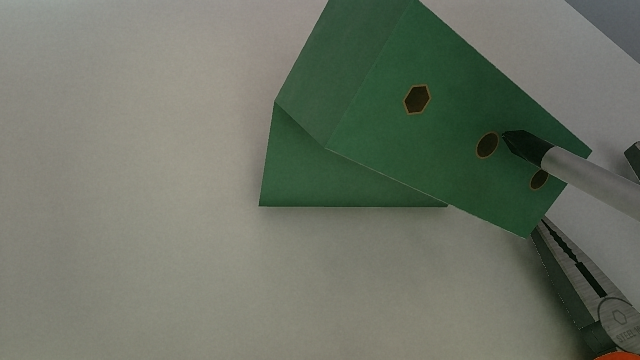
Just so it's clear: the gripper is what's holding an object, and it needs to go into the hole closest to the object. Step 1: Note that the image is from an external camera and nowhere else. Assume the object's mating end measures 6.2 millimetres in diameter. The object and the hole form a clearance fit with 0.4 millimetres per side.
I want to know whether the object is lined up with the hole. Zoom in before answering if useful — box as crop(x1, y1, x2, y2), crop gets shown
crop(450, 70, 610, 230)
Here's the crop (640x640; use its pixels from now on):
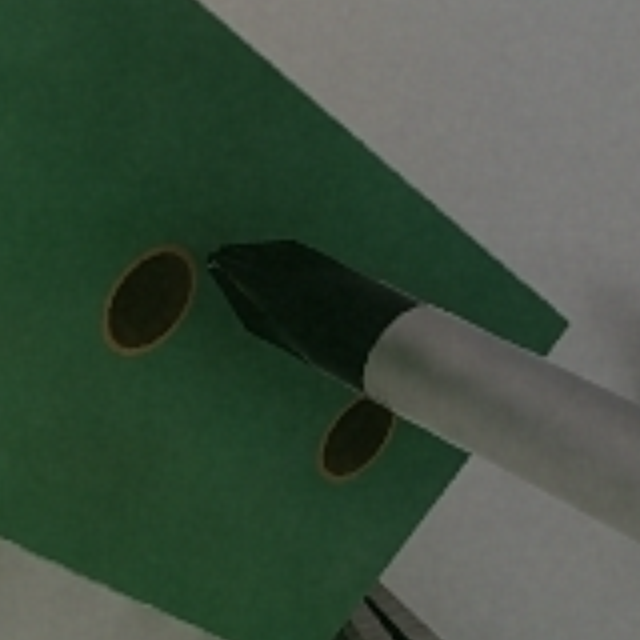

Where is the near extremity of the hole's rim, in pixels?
(119, 286)

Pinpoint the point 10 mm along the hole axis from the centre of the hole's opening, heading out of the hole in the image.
(266, 364)

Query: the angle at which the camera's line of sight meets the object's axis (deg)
53°

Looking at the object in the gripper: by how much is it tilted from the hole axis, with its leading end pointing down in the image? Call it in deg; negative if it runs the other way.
-1

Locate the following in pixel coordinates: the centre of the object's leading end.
(217, 258)

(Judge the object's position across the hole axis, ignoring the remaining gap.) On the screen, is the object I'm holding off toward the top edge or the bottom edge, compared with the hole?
top

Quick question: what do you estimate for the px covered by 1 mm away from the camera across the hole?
9.7

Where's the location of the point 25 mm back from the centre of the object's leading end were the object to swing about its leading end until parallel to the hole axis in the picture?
(573, 434)

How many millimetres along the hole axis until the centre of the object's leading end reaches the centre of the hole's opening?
3.0 mm

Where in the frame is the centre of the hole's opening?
(150, 301)

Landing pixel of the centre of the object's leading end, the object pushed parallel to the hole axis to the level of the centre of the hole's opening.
(183, 242)
